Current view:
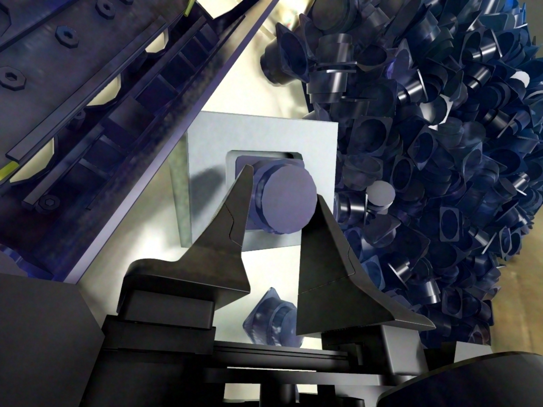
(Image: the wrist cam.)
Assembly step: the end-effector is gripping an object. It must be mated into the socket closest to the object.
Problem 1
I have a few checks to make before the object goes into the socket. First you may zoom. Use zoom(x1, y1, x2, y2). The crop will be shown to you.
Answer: zoom(210, 100, 380, 270)
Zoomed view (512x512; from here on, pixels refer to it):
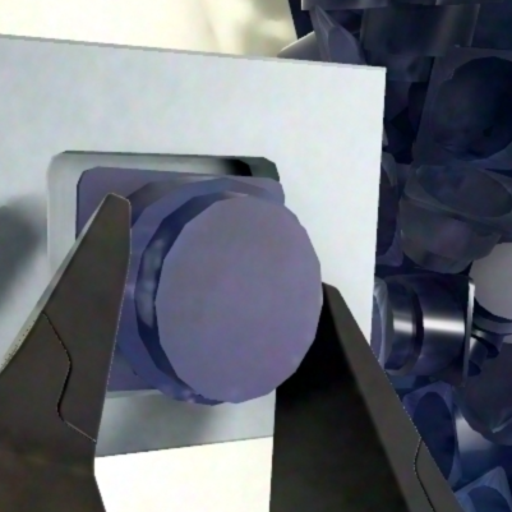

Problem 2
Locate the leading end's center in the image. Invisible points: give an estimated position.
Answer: (179, 281)

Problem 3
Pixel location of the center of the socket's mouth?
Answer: (168, 276)

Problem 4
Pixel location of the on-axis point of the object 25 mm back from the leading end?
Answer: (232, 298)

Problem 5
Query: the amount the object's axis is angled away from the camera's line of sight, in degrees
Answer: 22°

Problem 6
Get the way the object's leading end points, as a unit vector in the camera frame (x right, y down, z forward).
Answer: [-0.37, -0.15, 0.92]

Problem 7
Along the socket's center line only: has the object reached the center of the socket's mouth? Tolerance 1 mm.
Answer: yes

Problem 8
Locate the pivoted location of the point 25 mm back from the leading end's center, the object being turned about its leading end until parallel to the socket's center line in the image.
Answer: (230, 299)

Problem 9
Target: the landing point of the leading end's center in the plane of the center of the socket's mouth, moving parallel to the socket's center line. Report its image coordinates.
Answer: (178, 280)

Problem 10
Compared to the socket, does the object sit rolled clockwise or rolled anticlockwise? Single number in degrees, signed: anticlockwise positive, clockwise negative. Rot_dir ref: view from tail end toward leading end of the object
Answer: -2

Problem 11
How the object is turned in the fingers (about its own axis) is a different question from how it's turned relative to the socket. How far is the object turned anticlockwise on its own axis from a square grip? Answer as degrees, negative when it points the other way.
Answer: 19

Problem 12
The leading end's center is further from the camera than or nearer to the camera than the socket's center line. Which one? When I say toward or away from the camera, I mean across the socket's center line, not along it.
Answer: further

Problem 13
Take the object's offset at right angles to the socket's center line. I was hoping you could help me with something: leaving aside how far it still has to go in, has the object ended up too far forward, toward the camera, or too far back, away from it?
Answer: back

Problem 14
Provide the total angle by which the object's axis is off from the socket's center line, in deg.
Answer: 1°
